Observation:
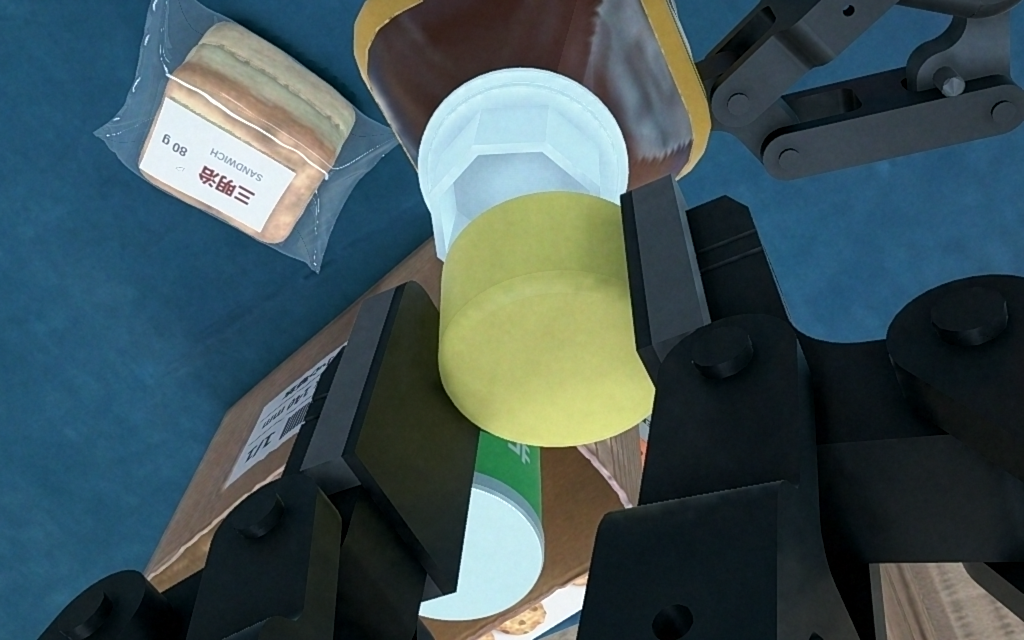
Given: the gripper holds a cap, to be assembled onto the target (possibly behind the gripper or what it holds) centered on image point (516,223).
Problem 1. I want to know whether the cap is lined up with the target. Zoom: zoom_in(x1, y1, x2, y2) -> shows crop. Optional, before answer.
zoom_in(310, 0, 730, 420)
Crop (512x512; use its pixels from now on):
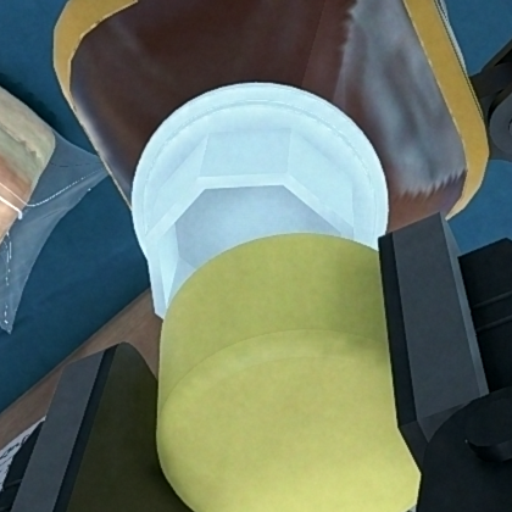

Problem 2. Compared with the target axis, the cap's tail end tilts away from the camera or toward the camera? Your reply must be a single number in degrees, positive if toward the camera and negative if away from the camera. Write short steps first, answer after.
Leading end at (297, 344)
10 mm back along its center line: (301, 405)
If it were straight, that would be at (295, 392)
The difference has a component of 13.0 px away from the camera
At about 7.86 px/mm, that's 13.0 / 7.86 = 1.7 mm
Its tail end leans asin(1.7 / 10) = 10° that way, so its leading end points toward the camera
=> -10

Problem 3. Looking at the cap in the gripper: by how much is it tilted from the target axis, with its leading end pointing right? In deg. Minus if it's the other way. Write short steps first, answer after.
Leading end at (297, 344)
10 mm back along its center line: (301, 405)
If it were straight, that would be at (295, 392)
The difference has a component of 7.1 px right
At about 9.38 px/mm, that's 7.1 / 9.38 = 0.8 mm
Its tail end leans asin(0.8 / 10) = 5° that way, so its leading end points left
=> -5

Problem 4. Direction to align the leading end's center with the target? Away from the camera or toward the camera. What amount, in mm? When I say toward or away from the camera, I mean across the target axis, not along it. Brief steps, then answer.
Leading end at (297, 344), target at (251, 271)
Gap along the axis ≈ 7.0 mm
Pushed straight on, it lands at (298, 314)
Its miss has a component of 39.0 px away from the camera
Scale that way ≈ 7.56 px/mm
Offset = 39.0 / 7.56 = 5.2 mm
=> toward, 5.2 mm

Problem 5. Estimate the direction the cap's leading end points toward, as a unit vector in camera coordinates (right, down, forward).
[-0.01, -0.67, 0.74]

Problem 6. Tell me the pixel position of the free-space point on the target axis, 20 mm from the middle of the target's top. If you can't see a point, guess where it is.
(240, 361)

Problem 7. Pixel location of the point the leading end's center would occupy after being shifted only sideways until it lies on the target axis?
(248, 300)
